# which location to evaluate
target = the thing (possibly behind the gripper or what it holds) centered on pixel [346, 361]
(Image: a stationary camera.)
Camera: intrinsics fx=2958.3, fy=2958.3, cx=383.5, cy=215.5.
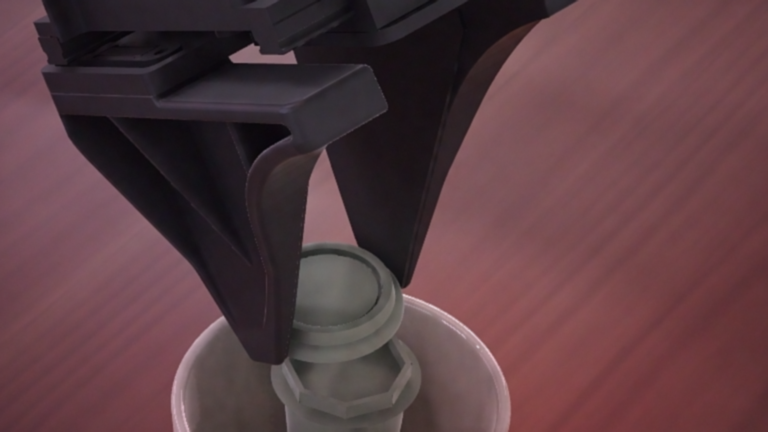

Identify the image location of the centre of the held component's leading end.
(326, 308)

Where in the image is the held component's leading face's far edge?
(329, 255)

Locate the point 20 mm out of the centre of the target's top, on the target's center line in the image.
(349, 298)

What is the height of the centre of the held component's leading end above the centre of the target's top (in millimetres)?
14.8

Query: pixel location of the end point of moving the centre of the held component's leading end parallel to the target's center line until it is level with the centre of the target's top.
(324, 354)

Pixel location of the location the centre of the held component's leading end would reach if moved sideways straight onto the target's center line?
(348, 315)

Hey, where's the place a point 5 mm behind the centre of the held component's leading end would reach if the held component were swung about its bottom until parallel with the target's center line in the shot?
(327, 292)

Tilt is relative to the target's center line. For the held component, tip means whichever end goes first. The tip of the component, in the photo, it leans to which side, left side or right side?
right

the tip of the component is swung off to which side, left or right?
right

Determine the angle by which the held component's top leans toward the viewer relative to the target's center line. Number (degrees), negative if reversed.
1

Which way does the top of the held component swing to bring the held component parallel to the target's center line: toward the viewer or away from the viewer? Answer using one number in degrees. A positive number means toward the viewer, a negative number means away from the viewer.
-1

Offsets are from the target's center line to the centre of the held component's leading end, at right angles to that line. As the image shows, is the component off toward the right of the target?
No

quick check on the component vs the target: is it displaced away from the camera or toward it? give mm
away from the camera, 1.9 mm
